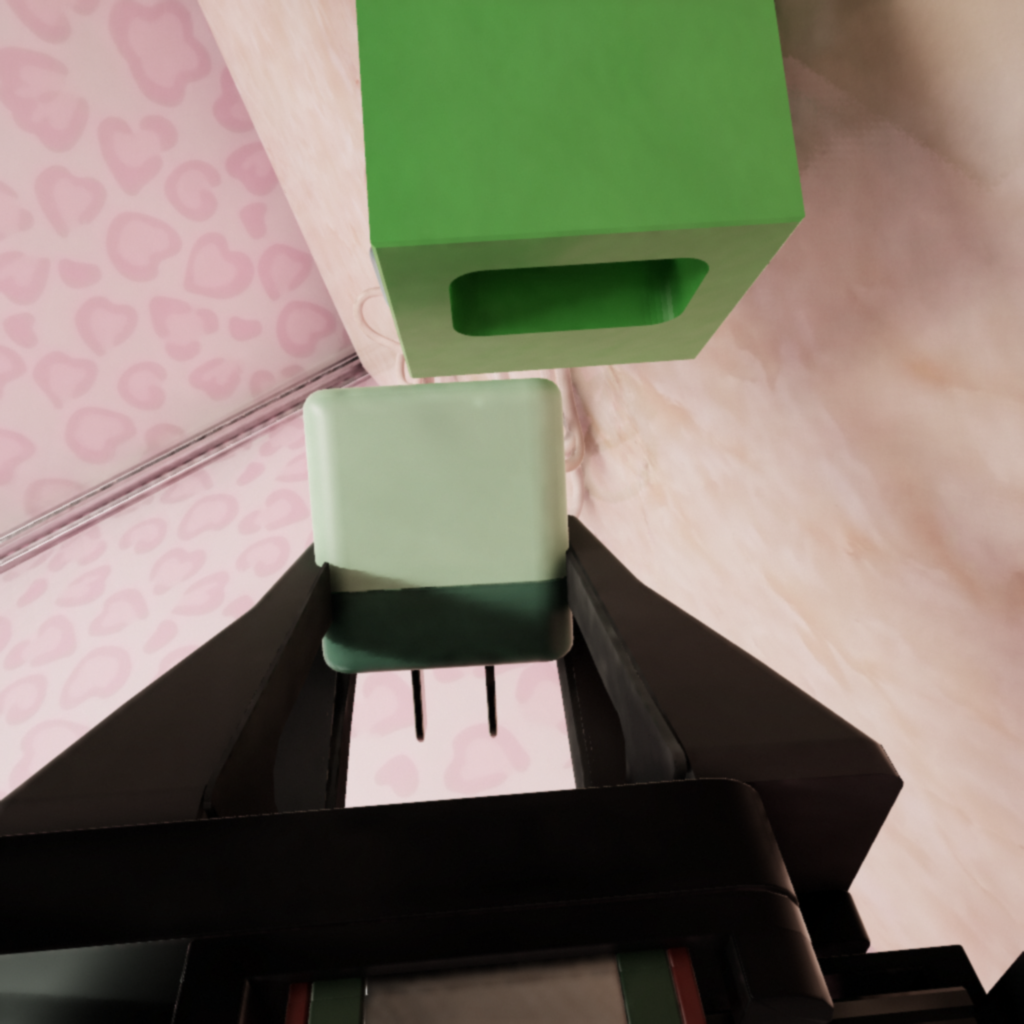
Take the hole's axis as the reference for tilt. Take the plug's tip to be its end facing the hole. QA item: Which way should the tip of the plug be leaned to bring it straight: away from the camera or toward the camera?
The tip should be leaned 15° away from the camera.
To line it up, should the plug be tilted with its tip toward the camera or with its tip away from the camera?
Tilt it 15° with its tip away from the camera.
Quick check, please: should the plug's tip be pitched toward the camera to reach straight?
No
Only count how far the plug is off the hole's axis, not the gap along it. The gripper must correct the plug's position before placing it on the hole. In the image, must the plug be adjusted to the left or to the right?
To the right
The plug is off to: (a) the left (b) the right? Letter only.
a
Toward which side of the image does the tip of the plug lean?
Right
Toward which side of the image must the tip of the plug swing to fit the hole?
Left
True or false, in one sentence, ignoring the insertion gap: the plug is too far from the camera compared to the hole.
False, it is not too far from the camera.
